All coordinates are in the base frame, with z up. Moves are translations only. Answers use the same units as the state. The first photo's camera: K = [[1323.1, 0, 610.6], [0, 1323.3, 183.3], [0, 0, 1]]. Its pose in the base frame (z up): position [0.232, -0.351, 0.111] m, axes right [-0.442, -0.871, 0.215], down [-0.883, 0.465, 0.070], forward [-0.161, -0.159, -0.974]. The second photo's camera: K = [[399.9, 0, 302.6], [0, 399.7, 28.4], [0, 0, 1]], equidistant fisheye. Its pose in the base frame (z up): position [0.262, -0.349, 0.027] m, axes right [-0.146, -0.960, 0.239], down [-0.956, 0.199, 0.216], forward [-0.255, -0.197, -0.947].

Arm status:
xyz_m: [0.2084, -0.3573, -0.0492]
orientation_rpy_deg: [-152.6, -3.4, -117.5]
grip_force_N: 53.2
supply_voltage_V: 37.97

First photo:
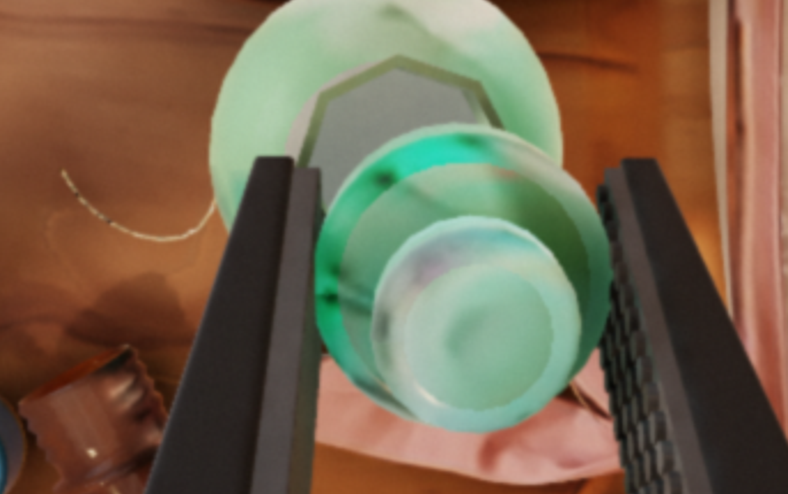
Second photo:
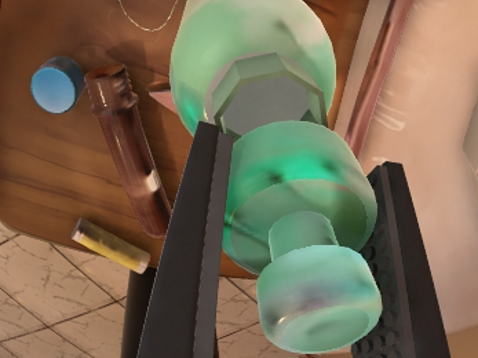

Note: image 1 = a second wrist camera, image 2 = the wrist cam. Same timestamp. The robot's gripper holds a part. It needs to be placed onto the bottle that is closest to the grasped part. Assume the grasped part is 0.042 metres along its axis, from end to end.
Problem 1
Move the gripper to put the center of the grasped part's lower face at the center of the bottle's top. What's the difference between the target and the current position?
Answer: [0.0125, 0.0001, -0.0062]

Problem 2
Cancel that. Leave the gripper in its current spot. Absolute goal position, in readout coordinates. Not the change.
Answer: [0.2084, -0.3573, -0.0492]
